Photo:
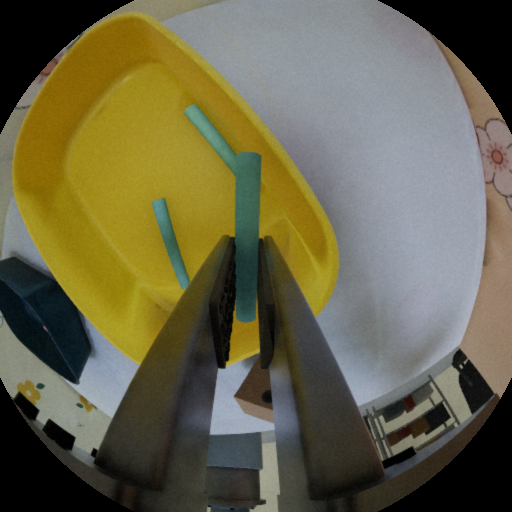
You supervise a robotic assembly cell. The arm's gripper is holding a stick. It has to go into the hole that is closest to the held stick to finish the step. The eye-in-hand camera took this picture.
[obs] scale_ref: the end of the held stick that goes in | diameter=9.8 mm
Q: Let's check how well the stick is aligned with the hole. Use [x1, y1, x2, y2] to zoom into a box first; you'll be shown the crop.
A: [170, 250, 370, 450]
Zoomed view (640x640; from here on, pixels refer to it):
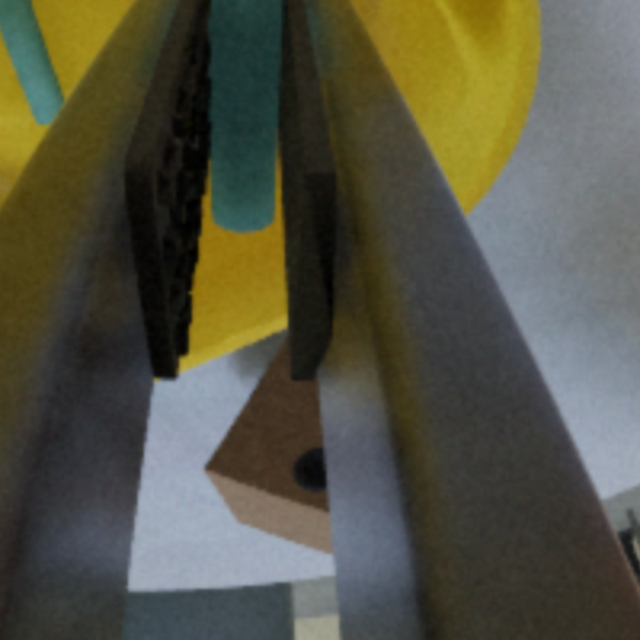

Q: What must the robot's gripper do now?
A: Tilt the stick's back end 14.6 degrees to the left and 8.6 degrees nearer to the camera, pivoting on its leading end. Move the stick 1 mm to the left and 5 mm further from the camera. Then push it straight in.

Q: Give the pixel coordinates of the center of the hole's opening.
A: (319, 469)

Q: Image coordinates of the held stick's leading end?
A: (243, 218)

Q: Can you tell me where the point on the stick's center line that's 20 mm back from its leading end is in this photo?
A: (244, 89)

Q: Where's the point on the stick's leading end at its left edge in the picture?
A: (211, 220)

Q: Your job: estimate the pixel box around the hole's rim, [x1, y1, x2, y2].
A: [297, 451, 340, 487]

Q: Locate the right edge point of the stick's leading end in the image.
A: (274, 216)

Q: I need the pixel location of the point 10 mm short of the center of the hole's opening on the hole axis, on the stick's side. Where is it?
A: (313, 452)

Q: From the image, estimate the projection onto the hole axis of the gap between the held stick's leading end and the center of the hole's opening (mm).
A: 91 mm

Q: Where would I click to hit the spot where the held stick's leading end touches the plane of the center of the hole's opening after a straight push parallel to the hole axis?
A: (328, 484)

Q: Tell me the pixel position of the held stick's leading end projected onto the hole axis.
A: (230, 201)
